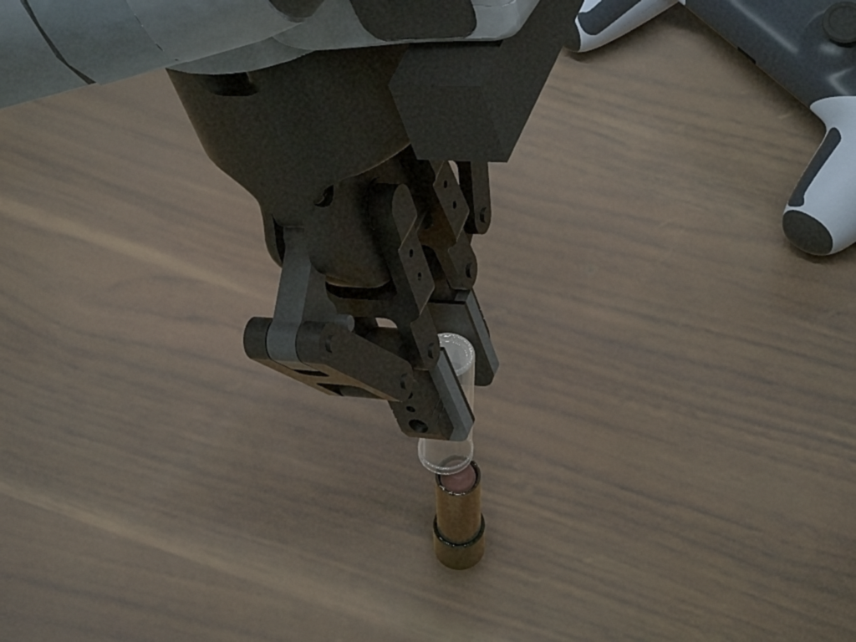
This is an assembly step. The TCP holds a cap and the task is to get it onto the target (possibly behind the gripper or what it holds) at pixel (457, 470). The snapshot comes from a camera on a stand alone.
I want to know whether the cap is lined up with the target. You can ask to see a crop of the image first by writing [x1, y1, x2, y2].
[410, 400, 510, 500]
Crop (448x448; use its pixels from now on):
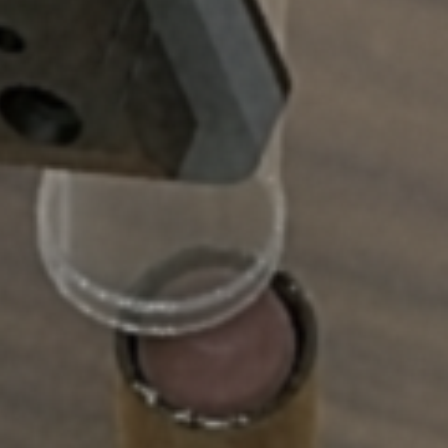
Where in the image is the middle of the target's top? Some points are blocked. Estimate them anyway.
(215, 316)
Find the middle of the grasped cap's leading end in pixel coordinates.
(160, 233)
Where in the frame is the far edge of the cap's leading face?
(157, 132)
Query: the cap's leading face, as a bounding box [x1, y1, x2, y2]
[37, 132, 283, 335]
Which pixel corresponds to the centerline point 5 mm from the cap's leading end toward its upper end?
(161, 193)
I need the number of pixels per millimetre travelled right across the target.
13.6
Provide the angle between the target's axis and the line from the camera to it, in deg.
26°
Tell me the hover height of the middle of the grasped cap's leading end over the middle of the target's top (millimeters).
2 mm
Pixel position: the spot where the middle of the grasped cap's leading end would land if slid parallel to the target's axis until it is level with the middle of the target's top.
(161, 247)
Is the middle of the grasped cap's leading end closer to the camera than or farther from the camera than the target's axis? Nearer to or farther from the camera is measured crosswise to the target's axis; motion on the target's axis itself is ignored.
farther
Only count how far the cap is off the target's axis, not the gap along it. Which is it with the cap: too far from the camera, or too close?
Too far from the camera, 6 mm.
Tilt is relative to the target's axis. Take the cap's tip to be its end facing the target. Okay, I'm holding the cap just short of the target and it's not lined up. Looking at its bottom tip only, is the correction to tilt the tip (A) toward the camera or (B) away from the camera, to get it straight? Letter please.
B
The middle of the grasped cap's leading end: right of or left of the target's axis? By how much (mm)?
left, 4 mm
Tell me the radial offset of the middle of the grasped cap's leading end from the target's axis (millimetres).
7 mm
